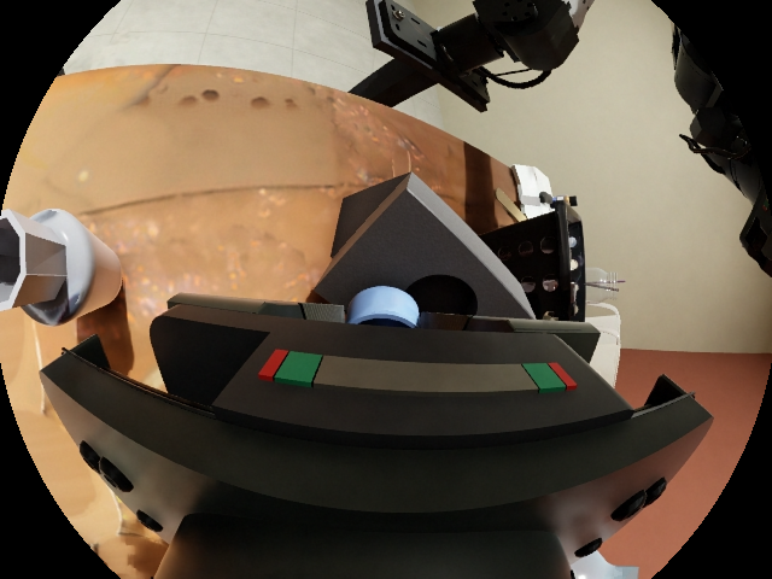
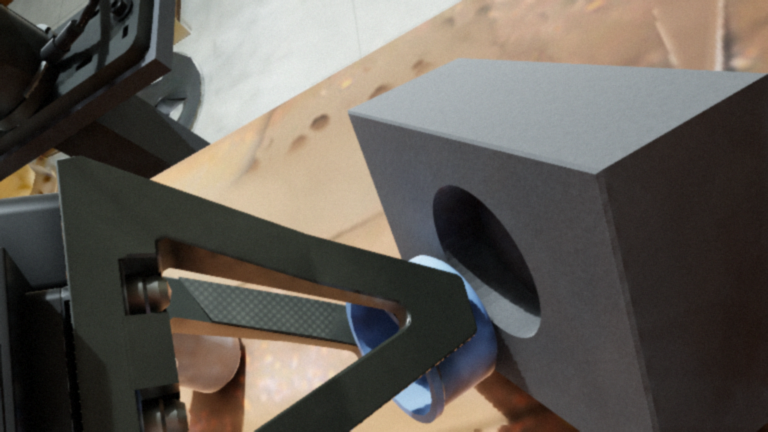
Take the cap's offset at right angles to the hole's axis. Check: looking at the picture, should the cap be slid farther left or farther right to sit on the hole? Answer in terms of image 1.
Farther right

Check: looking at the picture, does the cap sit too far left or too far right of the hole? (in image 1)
Too far left

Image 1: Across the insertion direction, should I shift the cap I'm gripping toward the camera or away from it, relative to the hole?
I should shift it toward the camera.

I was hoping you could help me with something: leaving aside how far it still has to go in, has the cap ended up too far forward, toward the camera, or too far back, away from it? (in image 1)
back

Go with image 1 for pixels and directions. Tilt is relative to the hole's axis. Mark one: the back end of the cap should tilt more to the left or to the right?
left
